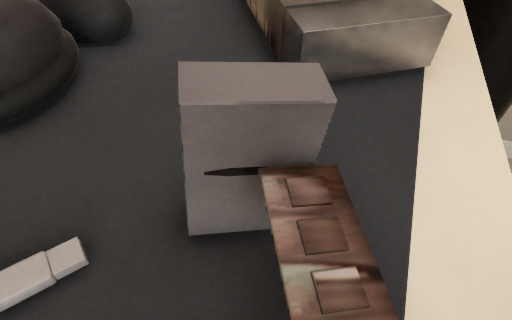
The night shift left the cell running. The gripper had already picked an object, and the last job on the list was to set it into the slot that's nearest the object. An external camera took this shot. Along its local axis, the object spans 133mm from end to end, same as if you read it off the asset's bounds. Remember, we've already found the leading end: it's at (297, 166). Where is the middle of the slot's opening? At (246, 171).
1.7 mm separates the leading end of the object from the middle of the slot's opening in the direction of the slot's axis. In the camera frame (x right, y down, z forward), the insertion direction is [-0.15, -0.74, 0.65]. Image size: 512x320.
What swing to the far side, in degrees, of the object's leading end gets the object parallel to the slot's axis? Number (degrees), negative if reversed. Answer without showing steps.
1
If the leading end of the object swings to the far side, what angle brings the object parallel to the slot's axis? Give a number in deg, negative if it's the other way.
1
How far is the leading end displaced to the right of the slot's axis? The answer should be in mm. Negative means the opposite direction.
17.6
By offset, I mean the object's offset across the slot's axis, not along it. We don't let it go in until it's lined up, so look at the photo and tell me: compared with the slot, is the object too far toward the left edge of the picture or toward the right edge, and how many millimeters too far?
Toward the right edge, 17.6 mm
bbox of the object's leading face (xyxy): [257, 163, 336, 170]
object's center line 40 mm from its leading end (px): (333, 280)
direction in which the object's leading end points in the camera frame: [-0.16, -0.76, 0.63]
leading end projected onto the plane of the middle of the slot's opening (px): (296, 162)
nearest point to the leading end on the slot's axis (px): (246, 175)
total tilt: 1°
